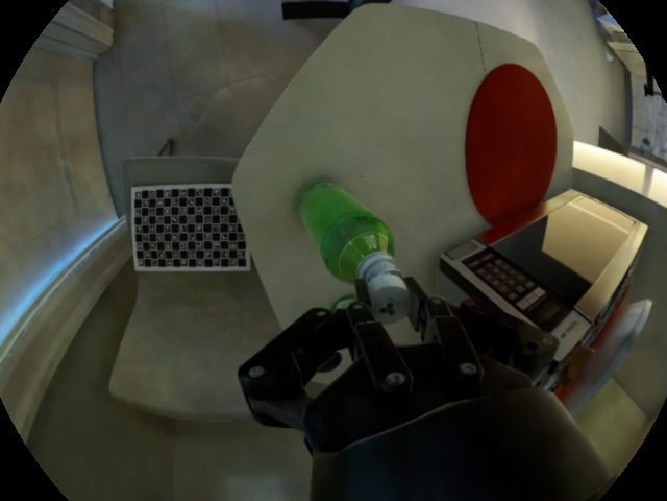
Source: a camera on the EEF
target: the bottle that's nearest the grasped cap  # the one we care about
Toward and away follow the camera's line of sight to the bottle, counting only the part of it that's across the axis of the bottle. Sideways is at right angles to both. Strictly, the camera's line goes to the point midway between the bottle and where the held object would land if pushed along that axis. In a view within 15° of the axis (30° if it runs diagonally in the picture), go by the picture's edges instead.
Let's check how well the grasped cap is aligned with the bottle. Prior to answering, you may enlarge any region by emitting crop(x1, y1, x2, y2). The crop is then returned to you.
crop(330, 240, 440, 350)
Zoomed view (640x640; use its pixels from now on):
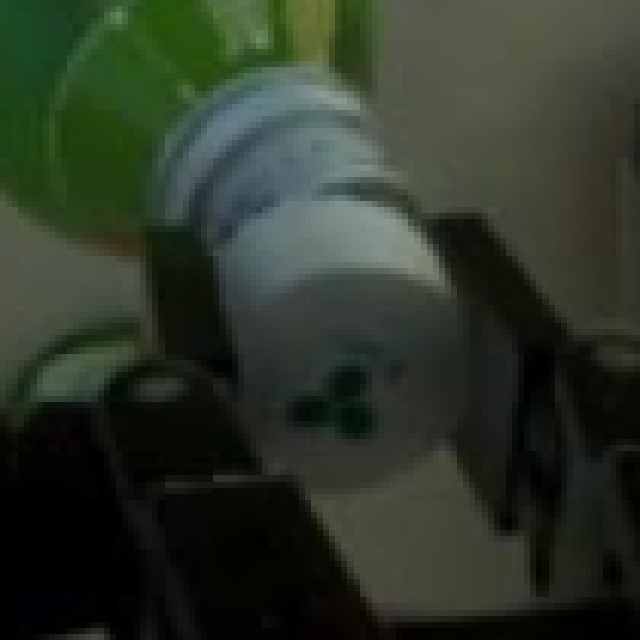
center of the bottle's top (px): (338, 267)
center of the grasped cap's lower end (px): (318, 309)
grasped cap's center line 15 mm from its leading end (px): (340, 377)
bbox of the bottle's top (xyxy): [244, 177, 429, 351]
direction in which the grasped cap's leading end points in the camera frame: [0.02, -0.34, 0.94]
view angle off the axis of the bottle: 45°
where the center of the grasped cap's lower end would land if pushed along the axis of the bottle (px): (301, 286)
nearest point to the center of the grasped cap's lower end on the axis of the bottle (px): (356, 290)
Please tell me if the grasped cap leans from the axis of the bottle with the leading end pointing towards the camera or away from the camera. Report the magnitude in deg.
away, 16°
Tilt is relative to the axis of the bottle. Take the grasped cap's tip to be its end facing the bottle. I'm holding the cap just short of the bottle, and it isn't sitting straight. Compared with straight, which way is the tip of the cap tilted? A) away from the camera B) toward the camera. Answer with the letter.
A
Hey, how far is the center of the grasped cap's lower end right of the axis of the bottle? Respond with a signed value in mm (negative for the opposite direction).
-5
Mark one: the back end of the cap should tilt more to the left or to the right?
right
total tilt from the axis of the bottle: 19°
